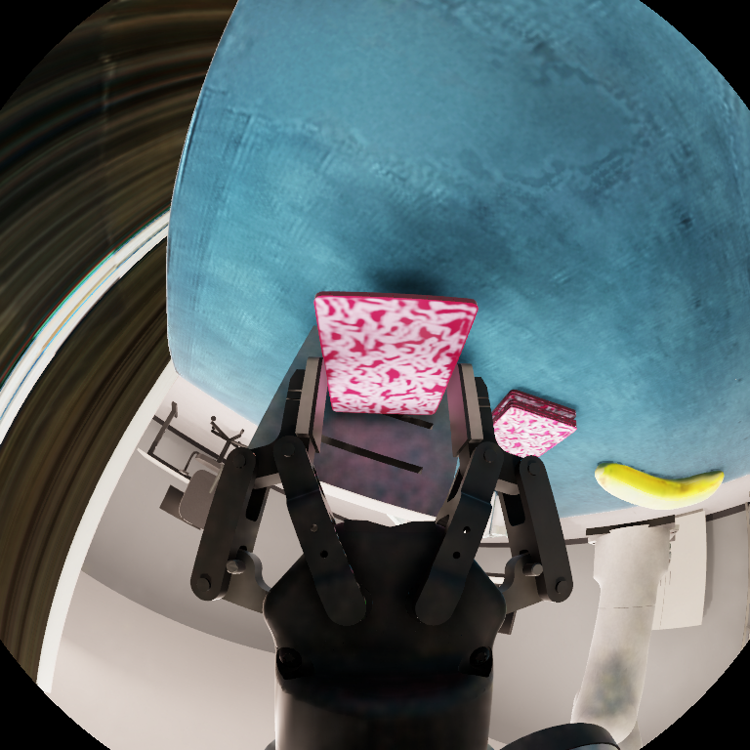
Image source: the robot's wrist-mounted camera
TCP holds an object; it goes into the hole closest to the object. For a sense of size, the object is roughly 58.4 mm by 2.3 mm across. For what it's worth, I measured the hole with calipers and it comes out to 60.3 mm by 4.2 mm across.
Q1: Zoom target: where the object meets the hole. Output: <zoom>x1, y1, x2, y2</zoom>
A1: <zoom>250, 250, 460, 460</zoom>
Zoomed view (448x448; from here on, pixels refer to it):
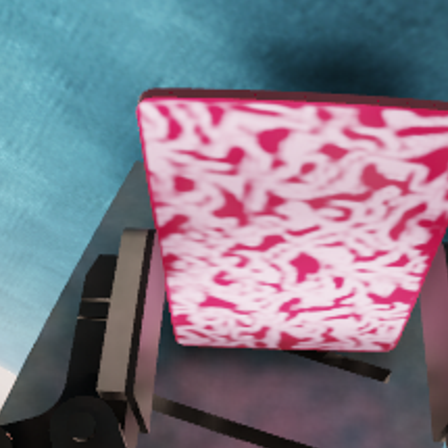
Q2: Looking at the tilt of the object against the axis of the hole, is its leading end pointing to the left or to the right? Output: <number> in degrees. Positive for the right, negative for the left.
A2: 4.1
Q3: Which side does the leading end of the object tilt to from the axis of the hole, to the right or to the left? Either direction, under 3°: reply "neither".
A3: right
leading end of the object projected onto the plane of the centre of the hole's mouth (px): [283, 353]
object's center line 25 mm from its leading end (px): [291, 298]
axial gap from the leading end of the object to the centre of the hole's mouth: 4.6 mm
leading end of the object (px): [285, 345]
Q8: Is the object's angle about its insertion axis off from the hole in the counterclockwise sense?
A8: Yes.
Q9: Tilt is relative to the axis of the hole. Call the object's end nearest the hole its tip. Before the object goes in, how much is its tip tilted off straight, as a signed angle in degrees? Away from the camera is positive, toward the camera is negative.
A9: +2.1°
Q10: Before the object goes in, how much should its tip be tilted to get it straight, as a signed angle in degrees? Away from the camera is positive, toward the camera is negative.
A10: -2.1°
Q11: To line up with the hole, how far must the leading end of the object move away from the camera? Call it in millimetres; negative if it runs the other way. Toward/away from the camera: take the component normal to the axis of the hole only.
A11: 2.8
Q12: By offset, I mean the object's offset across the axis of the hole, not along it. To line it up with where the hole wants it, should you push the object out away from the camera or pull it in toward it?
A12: Push out
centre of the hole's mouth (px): [285, 344]
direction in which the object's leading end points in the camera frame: [-0.03, 0.54, 0.84]
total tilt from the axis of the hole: 4.7°
